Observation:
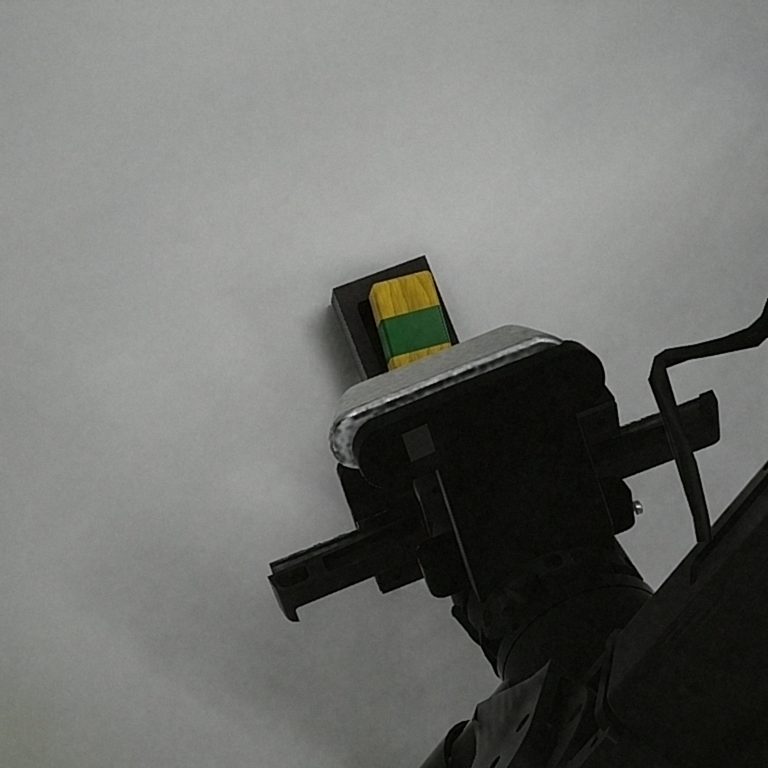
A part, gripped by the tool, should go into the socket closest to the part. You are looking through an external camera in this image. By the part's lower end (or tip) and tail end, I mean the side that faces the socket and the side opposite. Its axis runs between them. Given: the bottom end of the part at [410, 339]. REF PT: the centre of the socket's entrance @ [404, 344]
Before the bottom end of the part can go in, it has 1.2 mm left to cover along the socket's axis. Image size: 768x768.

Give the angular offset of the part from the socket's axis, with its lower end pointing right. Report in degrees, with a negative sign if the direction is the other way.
-1

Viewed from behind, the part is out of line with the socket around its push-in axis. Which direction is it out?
Clockwise

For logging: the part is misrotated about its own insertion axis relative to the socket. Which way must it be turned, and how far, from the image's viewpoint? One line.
counterclockwise 6 degrees

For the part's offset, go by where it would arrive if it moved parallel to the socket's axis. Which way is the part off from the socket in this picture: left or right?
right

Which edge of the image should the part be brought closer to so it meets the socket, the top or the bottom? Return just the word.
bottom

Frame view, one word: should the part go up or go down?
down

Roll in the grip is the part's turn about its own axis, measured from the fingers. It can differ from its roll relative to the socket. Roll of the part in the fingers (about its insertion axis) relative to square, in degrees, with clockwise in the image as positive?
6°

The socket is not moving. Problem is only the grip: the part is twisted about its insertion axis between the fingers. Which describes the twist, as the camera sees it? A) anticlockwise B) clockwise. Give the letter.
B
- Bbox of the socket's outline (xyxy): [355, 282, 453, 407]
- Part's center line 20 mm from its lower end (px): [415, 331]
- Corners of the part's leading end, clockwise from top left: [367, 294], [424, 280], [454, 384], [396, 399]
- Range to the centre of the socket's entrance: 55.8 cm
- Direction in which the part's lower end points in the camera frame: [-0.08, 0.13, 0.99]
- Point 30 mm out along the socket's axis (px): [409, 332]
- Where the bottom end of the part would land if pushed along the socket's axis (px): [410, 340]
